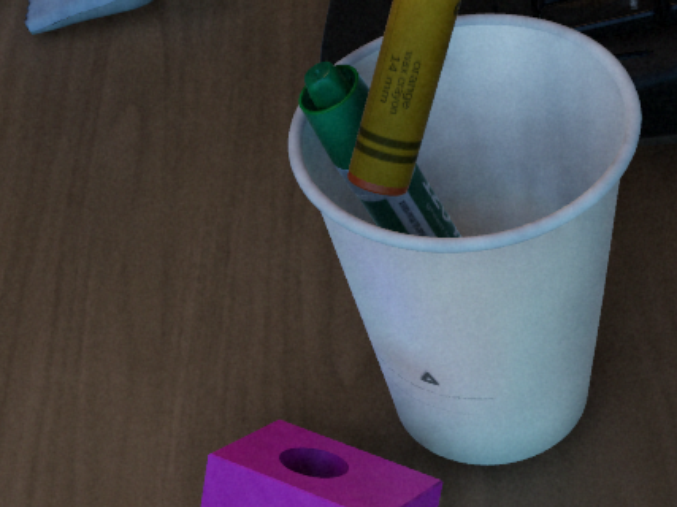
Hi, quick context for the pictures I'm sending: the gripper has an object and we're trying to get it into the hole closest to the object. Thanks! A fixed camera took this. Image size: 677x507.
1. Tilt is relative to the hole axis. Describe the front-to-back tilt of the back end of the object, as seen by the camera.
Leaning toward the camera
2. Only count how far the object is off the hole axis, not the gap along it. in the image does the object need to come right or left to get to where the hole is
left
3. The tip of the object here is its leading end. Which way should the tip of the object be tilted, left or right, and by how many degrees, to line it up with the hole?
Right, 4.9 degrees
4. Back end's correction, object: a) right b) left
b
